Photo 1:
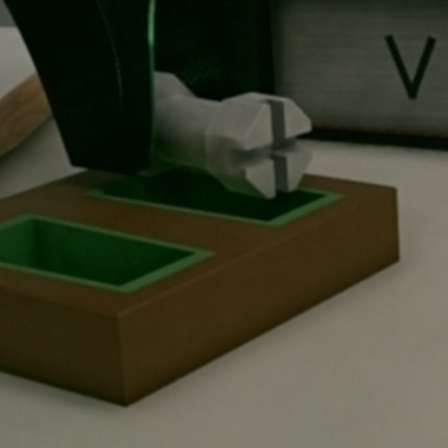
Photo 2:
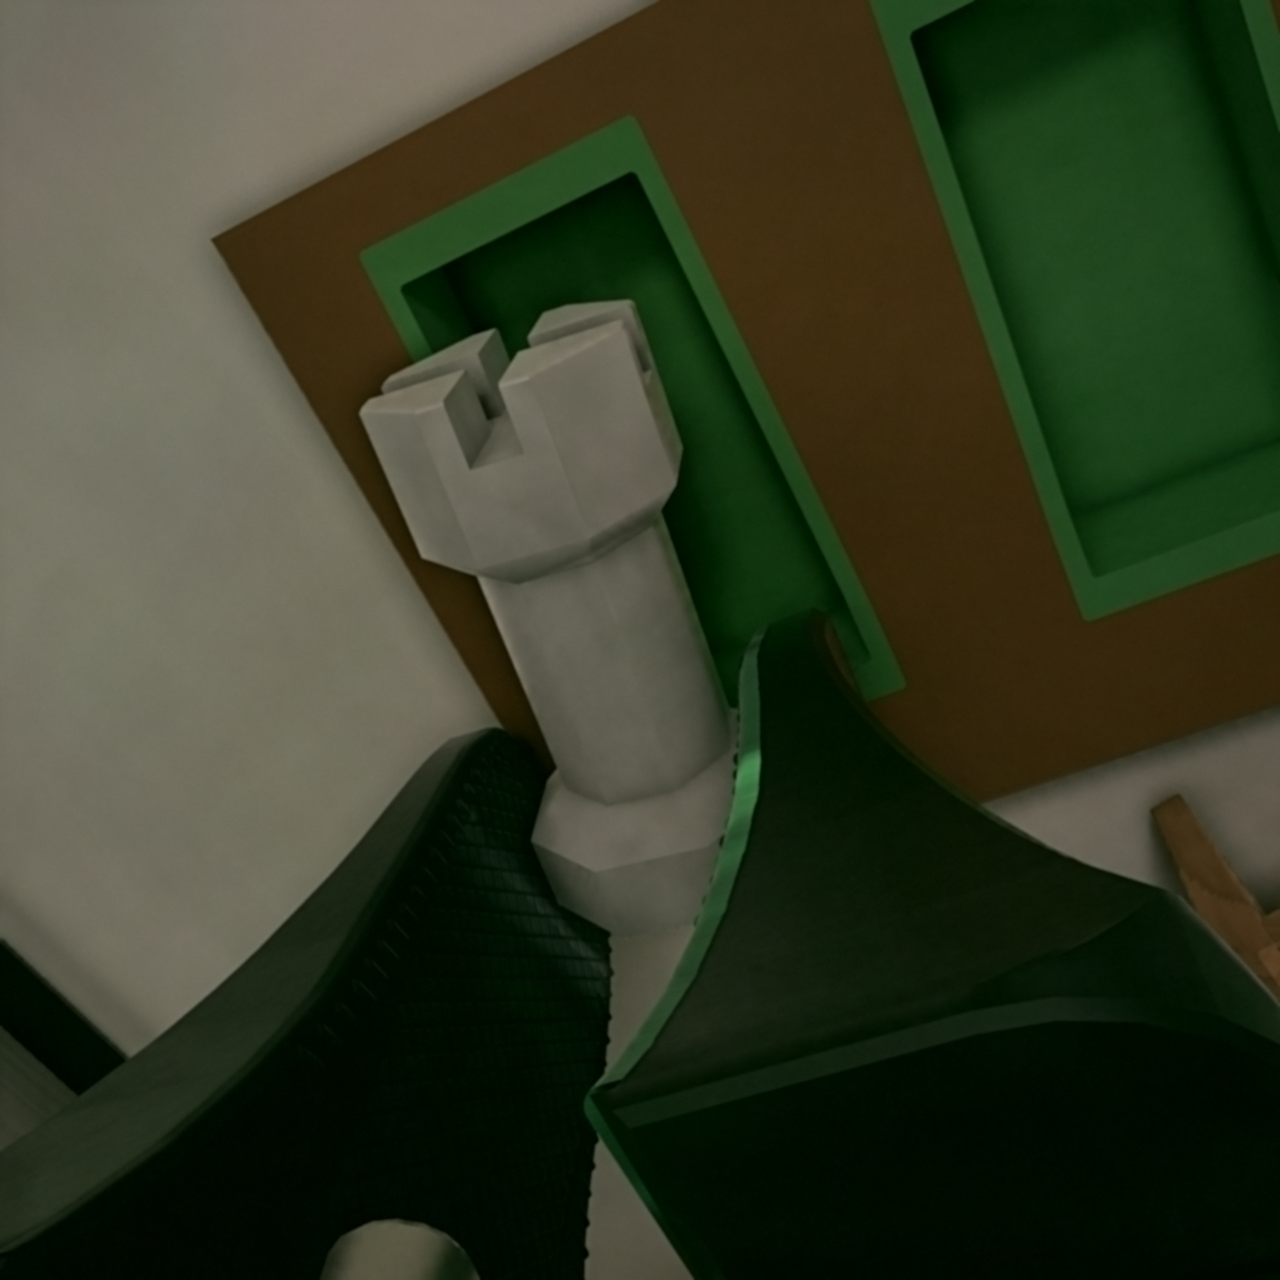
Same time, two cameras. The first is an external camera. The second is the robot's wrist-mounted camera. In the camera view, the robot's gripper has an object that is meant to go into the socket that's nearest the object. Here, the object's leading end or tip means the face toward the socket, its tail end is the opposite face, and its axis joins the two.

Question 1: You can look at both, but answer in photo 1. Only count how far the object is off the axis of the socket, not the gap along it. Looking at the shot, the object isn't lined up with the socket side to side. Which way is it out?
Left
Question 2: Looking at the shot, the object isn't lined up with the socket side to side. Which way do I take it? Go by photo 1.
Right
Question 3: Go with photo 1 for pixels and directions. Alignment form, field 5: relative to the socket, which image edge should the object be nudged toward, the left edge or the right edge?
Right edge
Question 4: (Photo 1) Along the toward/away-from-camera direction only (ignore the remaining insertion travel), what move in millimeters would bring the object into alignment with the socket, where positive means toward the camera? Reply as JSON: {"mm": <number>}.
{"mm": 7.5}
